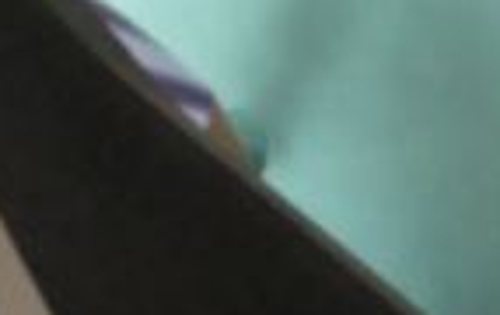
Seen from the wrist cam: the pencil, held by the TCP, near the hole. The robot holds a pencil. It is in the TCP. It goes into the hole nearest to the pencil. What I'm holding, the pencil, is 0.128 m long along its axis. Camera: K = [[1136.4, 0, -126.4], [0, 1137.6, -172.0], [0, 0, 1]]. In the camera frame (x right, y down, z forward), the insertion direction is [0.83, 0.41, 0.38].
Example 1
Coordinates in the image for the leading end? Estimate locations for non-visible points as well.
(237, 167)

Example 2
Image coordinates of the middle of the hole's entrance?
(228, 156)

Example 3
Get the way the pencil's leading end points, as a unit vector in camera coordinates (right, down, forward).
[0.72, 0.59, 0.37]

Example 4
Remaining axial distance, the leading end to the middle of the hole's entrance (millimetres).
2.9 mm

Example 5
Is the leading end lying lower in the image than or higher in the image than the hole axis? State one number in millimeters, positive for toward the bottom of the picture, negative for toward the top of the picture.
0.6

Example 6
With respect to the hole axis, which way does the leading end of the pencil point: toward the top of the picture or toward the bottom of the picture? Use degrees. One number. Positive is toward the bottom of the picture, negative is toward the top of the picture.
12

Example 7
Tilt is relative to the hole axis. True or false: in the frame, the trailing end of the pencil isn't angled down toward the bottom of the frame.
True

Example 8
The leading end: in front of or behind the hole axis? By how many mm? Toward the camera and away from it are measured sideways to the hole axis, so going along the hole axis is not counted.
In front, 4.4 mm

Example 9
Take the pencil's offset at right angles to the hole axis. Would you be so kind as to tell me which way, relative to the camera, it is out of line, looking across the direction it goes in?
Toward the camera
